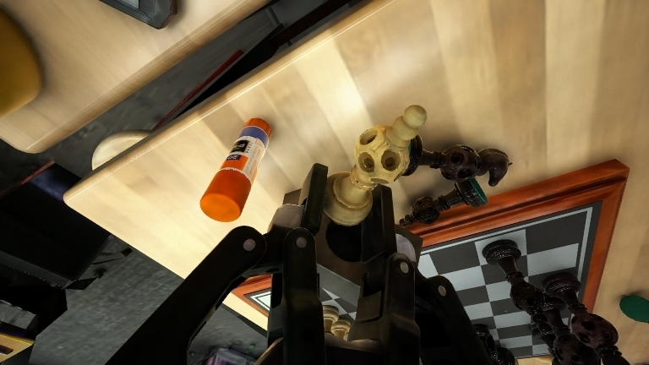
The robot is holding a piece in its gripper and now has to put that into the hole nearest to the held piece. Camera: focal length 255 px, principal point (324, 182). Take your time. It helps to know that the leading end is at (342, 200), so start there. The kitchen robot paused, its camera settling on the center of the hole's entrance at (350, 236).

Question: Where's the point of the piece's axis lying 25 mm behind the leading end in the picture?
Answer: (362, 176)
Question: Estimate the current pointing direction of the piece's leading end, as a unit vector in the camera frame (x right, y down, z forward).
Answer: [-0.30, 0.50, 0.81]
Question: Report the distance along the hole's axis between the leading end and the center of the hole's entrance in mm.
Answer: 27.8 mm
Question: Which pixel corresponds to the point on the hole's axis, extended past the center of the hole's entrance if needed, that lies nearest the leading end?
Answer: (367, 216)
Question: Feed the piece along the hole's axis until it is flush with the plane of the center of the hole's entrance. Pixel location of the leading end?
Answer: (329, 222)
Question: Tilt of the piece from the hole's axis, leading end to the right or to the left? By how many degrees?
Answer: 3.6° left
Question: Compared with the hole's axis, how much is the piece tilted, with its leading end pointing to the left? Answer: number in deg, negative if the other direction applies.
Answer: 3.6
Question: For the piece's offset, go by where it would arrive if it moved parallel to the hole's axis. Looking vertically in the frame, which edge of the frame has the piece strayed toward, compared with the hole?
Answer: The top edge
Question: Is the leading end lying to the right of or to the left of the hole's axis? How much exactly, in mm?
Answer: 12.9 mm left
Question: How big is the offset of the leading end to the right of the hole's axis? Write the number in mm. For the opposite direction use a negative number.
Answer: -12.9
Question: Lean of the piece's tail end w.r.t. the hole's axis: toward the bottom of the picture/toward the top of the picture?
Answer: down
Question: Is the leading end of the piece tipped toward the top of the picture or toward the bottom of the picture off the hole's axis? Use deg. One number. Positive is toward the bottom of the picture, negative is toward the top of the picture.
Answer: -2.1
